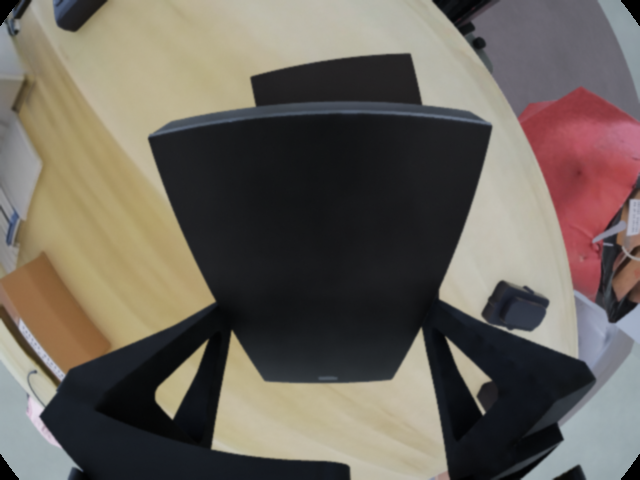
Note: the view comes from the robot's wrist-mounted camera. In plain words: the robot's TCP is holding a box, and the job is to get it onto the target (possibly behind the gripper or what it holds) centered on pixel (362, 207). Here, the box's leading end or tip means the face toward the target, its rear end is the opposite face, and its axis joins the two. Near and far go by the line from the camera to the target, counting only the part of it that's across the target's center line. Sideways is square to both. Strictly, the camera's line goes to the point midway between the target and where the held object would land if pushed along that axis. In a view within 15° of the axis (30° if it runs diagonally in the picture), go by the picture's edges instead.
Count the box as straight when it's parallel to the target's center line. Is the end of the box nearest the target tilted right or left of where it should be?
right
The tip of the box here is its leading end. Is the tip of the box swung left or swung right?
It's swung right.
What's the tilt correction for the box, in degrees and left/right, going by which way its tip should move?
10° left
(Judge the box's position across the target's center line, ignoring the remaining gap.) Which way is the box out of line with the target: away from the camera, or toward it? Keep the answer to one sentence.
It is out of line away from the camera.
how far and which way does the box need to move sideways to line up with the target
32 mm right
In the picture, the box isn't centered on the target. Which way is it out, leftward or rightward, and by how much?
Leftward, 32 mm
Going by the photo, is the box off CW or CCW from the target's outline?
It's off 9° CW.
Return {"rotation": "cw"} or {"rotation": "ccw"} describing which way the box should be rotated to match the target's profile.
{"rotation": "ccw"}
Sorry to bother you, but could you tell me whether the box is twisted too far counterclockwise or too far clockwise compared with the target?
Clockwise
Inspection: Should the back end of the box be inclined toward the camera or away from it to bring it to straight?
The back end should be inclined 21° toward the camera.
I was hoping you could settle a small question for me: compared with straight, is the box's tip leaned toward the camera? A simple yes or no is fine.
Yes
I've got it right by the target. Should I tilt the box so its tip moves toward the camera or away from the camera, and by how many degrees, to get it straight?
Tip away from the camera, 21°
